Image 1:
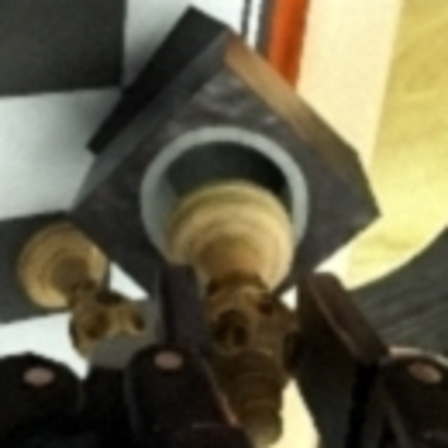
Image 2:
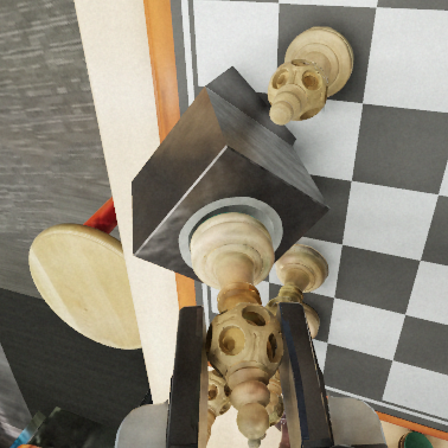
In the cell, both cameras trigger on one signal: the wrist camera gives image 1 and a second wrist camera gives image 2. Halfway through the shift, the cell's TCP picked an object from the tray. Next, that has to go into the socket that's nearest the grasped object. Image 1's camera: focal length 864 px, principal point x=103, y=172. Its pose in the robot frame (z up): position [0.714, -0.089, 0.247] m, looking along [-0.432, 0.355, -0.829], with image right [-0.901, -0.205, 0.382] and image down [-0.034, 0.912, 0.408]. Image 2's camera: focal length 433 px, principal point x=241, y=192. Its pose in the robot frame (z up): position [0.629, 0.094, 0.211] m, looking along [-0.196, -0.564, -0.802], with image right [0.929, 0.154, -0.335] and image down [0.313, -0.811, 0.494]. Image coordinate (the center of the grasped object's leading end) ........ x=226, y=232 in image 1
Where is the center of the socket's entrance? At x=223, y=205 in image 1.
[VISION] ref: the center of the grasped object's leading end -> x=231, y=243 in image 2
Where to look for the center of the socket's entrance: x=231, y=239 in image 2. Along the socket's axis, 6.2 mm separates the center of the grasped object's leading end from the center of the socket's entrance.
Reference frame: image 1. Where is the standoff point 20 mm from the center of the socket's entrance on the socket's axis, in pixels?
x=220, y=239
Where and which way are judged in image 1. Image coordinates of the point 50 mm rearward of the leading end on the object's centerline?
x=253, y=362
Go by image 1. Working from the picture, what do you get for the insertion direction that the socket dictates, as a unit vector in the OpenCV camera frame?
[0.16, -0.33, 0.93]
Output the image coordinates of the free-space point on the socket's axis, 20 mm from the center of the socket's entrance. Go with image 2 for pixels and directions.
x=243, y=278
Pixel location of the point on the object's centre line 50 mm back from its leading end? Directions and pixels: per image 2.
x=243, y=363
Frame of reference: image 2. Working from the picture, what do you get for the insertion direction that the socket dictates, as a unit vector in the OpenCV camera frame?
[-0.21, -0.58, 0.78]
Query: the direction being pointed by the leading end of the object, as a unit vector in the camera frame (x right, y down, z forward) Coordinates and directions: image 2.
[-0.09, -0.53, 0.84]
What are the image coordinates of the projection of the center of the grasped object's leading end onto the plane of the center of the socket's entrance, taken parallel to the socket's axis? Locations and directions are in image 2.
x=227, y=231
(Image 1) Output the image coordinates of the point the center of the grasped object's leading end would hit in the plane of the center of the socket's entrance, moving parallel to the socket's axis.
x=227, y=222
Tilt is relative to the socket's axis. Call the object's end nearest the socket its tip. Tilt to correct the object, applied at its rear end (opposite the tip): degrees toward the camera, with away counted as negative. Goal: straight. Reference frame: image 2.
-6°
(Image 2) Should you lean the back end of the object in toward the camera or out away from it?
away
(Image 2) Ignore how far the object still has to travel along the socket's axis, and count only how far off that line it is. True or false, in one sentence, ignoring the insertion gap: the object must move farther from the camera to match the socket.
True, it must move farther from the camera.
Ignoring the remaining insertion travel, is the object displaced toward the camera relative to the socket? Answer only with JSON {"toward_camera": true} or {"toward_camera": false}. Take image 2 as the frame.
{"toward_camera": true}
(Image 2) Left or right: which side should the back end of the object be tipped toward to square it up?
Right
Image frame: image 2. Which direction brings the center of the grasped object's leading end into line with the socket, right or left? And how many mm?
Right, 0.6 mm
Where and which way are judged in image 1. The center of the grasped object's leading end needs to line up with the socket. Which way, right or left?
Left
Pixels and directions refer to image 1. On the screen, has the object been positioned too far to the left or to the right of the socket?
It has been positioned too far to the right.
